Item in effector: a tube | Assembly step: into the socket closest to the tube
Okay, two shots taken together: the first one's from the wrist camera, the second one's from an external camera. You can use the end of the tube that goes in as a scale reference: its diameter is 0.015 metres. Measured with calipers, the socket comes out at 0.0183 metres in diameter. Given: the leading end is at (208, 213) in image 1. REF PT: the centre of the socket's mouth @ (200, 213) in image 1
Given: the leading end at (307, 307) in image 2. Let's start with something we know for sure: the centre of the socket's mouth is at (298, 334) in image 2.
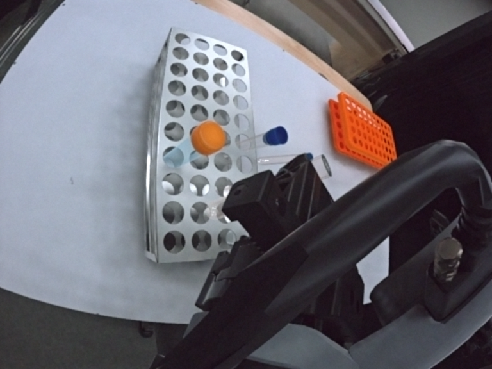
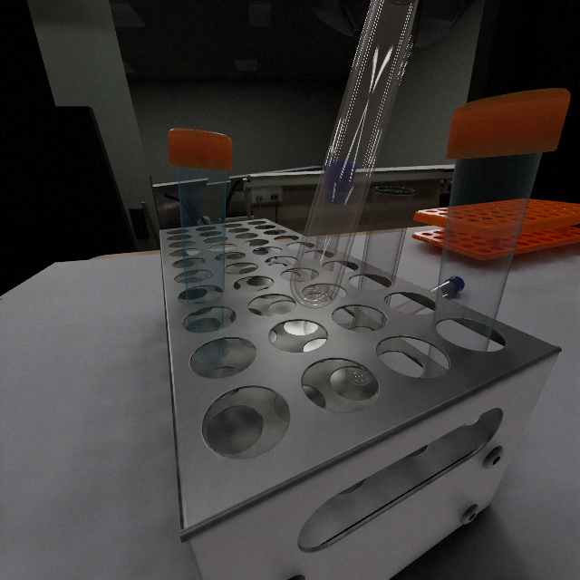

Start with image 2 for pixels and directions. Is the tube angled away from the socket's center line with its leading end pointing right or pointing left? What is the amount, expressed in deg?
left, 17.4°
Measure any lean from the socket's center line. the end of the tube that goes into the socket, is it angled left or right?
left
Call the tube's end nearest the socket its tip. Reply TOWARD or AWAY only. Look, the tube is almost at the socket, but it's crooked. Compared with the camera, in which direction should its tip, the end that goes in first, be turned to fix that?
AWAY
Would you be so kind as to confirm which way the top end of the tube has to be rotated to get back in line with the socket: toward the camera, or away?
Toward
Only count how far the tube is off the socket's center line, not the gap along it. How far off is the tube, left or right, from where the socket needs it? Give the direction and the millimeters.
3.1 mm right
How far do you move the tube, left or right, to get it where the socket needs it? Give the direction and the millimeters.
3.1 mm left
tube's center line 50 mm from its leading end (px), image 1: (261, 192)
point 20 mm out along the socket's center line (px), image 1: (210, 210)
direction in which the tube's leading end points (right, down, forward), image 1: [-0.82, 0.35, 0.45]
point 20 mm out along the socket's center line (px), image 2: (296, 275)
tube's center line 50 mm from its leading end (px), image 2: (355, 146)
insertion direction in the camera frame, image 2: [0.04, 0.90, 0.43]
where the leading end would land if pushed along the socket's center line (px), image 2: (307, 333)
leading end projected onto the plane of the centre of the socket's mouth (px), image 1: (204, 214)
